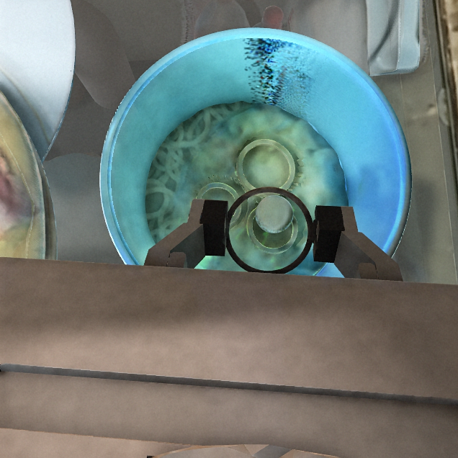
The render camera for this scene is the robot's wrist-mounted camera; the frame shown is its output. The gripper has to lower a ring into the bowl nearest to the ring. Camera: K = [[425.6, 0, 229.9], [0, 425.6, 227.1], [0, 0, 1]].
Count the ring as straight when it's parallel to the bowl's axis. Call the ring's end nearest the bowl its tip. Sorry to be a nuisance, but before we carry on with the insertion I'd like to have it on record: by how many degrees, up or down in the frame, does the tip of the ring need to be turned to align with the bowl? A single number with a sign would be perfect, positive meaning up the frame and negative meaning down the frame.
-9°

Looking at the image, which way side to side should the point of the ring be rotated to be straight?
Left

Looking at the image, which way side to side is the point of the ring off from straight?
Right

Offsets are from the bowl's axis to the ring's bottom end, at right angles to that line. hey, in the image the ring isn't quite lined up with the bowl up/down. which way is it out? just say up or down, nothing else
down
